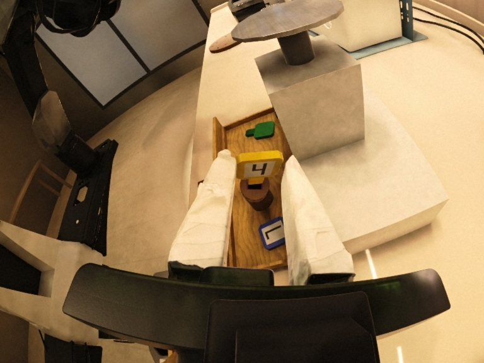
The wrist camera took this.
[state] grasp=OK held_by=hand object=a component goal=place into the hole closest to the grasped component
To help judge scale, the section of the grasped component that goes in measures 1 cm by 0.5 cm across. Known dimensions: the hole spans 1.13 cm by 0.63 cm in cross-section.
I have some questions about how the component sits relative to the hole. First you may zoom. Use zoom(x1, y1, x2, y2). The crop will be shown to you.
zoom(190, 150, 290, 250)
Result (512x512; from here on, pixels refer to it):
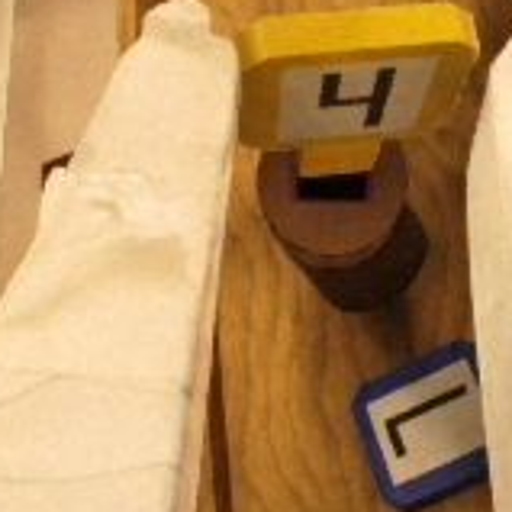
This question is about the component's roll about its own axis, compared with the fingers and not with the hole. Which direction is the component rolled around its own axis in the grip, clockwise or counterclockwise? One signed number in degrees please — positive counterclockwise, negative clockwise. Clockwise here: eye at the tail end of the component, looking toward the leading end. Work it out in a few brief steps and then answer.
Across its leading end, its midline runs from (299, 167) to (364, 160)
Square in the fingers, that would run from (299, 162) to (364, 166)
So it's rolled about 10° counterclockwise
=> +10
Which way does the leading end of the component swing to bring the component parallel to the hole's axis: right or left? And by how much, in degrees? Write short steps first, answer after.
Leading end at (332, 164)
30 mm back along its center line: (353, 66)
If it were straight, that would be at (335, 118)
The difference has a component of 18.6 px right
At about 9.01 px/mm, that's 18.6 / 9.01 = 2.1 mm
Its tail end leans asin(2.1 / 30) = 4° that way, so its leading end points left
=> Right, 4°
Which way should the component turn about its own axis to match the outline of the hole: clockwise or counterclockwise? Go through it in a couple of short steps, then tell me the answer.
Across its leading end, its midline runs from (299, 167) to (364, 160)
Matched to the hole, that would run from (299, 162) to (364, 165)
So it's rolled about 9° counterclockwise
=> Clockwise
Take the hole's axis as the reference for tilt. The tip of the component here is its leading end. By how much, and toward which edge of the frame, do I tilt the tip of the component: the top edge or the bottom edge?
12° toward the top edge
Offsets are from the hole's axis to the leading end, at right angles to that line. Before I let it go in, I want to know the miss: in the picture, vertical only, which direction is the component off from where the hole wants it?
Down
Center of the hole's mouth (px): (332, 179)
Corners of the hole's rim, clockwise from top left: (297, 159), (367, 161), (366, 200), (296, 198)
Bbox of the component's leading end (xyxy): [297, 147, 366, 181]
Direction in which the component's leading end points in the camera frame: [-0.03, 0.37, 0.93]
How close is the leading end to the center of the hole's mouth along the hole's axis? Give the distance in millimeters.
Can't tell exactly from nearly end-on: probably 16 to 35 mm. A side view would settle it.
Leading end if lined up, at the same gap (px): (334, 149)
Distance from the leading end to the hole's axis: 2.1 mm
